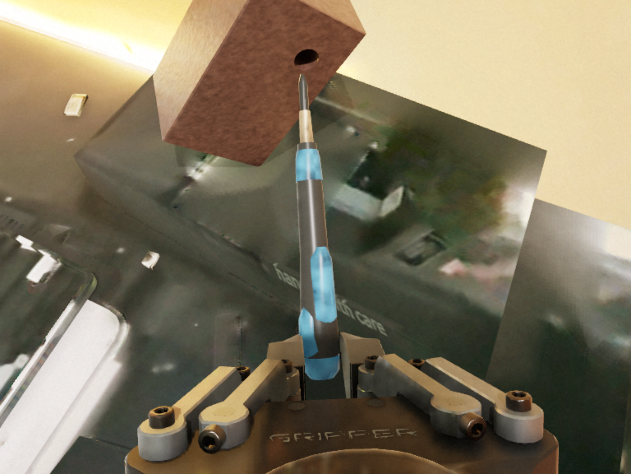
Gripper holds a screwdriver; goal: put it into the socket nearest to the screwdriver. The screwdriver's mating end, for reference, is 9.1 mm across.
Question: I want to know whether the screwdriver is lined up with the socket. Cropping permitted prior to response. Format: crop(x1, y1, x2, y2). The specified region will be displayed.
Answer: crop(210, 0, 360, 150)
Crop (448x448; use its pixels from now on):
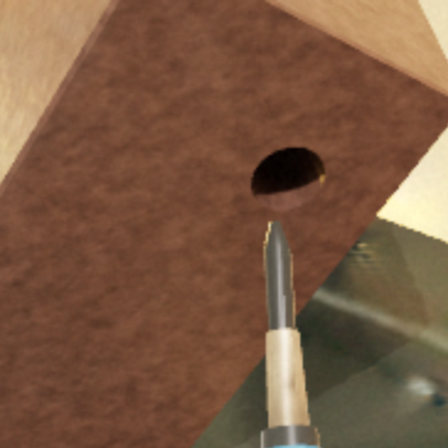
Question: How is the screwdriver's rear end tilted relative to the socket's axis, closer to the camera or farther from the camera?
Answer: farther
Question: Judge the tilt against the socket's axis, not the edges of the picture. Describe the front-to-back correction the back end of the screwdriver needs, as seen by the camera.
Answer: Leaning toward the camera
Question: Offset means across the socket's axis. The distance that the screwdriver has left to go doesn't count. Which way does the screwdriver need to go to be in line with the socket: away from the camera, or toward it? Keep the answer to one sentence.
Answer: It needs to go away from the camera.
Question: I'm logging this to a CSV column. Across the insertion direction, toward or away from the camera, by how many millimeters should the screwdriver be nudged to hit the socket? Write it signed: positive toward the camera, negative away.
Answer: -7.7
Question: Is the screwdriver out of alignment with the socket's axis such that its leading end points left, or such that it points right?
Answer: right
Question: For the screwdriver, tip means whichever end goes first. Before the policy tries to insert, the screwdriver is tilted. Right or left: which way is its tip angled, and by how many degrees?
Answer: Right, 16 degrees
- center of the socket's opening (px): (288,179)
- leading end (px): (275,222)
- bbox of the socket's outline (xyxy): [251, 146, 325, 210]
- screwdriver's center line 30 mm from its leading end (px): (289,431)
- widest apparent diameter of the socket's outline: 78 px
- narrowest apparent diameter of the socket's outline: 60 px
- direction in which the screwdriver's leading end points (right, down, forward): [-0.07, -1.00, 0.05]
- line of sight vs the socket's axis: 41°
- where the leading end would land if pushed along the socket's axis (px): (248,150)
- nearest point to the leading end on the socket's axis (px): (315,250)
